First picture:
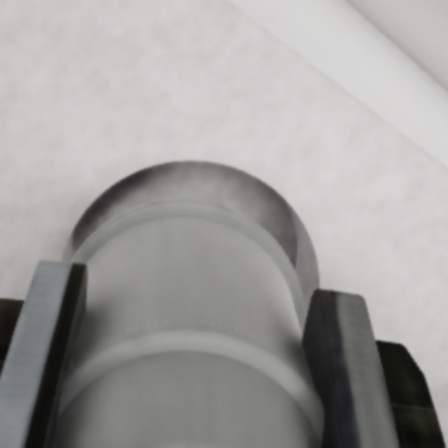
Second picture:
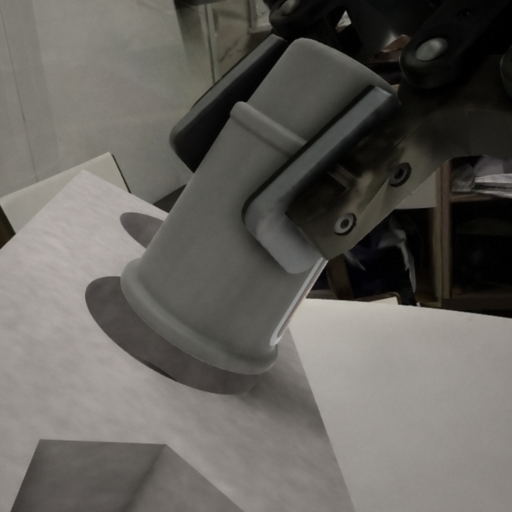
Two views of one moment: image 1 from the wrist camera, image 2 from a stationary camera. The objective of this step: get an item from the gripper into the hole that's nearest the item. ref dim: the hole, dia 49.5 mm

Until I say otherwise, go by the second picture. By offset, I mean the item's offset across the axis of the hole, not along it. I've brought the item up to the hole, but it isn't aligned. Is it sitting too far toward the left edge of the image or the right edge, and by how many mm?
The right edge, 3.6 mm
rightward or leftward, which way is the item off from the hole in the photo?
rightward
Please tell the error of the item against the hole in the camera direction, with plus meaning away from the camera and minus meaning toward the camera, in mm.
+1.1 mm
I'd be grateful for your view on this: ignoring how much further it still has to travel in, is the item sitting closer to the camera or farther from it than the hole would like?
farther
